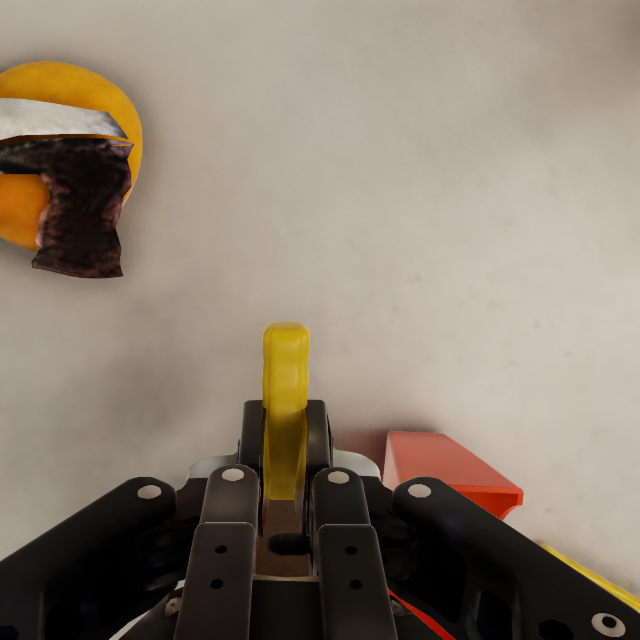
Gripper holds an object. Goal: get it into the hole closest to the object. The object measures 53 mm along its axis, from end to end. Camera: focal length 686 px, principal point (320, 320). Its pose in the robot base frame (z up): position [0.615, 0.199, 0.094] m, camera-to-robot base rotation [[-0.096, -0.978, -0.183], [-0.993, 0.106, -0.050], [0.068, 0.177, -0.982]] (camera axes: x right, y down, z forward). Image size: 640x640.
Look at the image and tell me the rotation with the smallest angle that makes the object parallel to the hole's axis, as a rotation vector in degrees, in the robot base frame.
[1, 6, -1]
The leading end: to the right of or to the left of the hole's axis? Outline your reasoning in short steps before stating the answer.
Leading end at (282, 493), hole at (291, 544)
Gap along the axis ≈ 16.4 mm
Pushed straight in, it lands at (281, 543)
Its miss has a component of 10.3 px to the left
Scale that way ≈ 3.27 px/mm
Offset = 10.3 / 3.27 = 3.1 mm
So: Left
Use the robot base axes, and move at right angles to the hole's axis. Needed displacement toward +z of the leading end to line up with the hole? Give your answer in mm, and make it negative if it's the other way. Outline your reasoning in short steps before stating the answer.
Move to the right ≈ 3.1 mm, along [-0.13, -0.99, 0.04]
Move away from the viewer ≈ -0.3 mm, along [0.00, -0.04, -1.00]
z: 3.1 × 0.04 + -0.3 × -1.0 = 0.4 mm
So: 0.4
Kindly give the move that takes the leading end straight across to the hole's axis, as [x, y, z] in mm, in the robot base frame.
[-0.4, -3.1, 0.4]
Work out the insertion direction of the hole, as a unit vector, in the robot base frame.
[-0.99, 0.13, 0.00]
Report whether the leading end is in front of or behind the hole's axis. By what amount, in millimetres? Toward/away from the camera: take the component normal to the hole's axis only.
0.3 mm behind
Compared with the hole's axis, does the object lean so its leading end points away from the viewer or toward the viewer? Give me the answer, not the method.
Away
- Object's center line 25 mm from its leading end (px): (284, 416)
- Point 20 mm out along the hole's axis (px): (293, 482)
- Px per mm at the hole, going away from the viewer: 1.6
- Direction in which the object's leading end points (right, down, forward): [-0.03, 0.96, 0.28]
